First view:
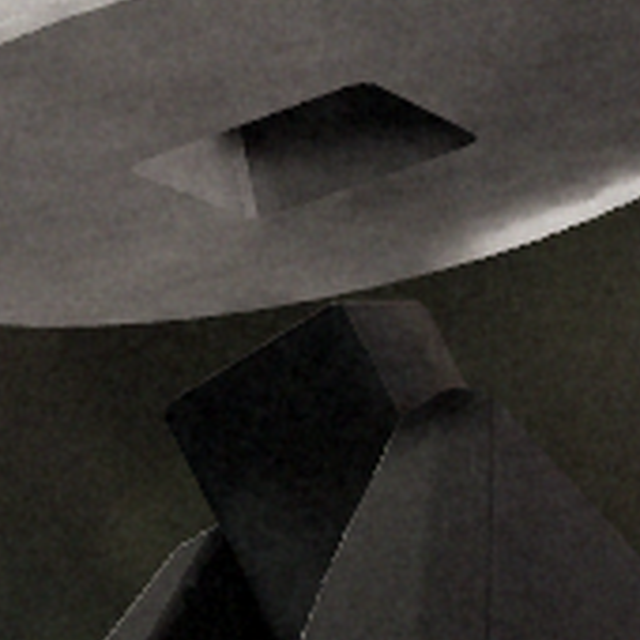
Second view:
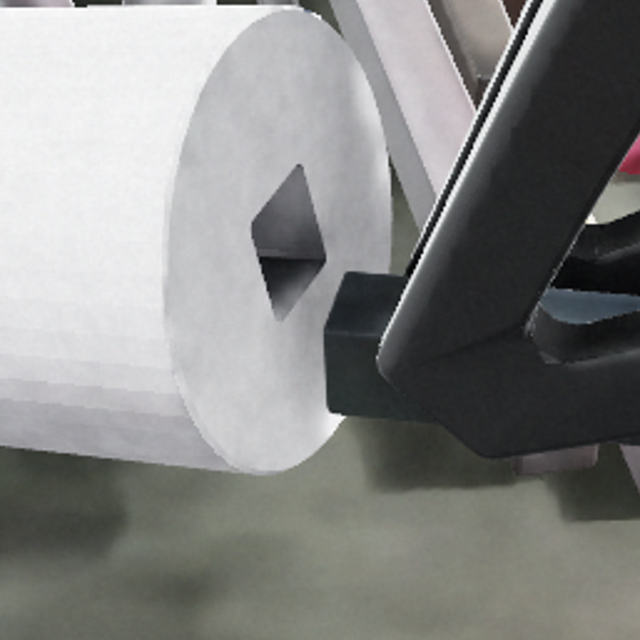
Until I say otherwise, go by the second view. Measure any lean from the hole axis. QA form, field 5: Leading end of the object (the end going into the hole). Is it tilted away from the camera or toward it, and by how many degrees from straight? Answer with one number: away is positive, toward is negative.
-16°
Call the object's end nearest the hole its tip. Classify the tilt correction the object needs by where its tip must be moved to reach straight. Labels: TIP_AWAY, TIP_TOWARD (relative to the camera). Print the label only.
TIP_AWAY
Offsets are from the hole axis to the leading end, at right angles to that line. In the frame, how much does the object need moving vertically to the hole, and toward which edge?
8.7 mm, toward the top edge
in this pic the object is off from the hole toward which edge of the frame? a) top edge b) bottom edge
b
